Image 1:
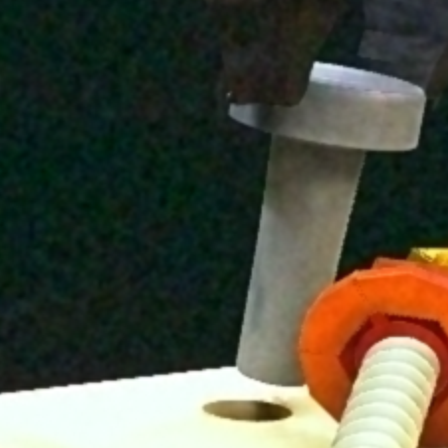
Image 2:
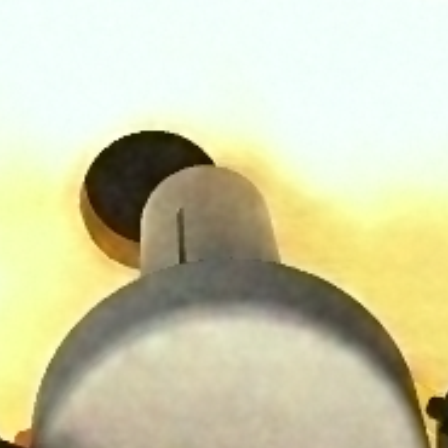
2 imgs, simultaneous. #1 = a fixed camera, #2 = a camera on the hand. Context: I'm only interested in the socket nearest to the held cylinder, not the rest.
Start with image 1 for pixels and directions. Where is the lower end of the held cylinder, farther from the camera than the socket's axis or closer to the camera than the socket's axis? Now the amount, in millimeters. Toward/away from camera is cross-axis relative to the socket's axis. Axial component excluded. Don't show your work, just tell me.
farther, 3.9 mm
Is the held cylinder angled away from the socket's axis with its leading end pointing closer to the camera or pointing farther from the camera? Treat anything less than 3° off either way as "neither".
farther
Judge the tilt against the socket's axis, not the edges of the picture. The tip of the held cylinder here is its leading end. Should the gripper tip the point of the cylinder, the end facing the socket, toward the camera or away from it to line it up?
Toward the camera
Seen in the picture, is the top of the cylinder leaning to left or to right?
right
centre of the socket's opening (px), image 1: [247, 410]
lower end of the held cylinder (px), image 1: [273, 374]
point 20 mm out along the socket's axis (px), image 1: [254, 301]
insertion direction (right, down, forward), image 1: [-0.04, 0.98, 0.20]
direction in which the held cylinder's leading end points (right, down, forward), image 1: [-0.14, 0.95, 0.29]
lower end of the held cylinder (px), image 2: [205, 224]
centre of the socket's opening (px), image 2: [153, 201]
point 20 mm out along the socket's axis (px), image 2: [153, 249]
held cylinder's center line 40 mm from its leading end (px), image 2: [223, 404]
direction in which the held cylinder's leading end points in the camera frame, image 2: [-0.03, -0.30, 0.95]
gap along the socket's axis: 6.1 mm
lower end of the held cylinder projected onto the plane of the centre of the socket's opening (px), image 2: [204, 210]
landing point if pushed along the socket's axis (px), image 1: [271, 406]
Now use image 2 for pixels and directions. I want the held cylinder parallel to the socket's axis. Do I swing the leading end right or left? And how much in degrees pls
0°
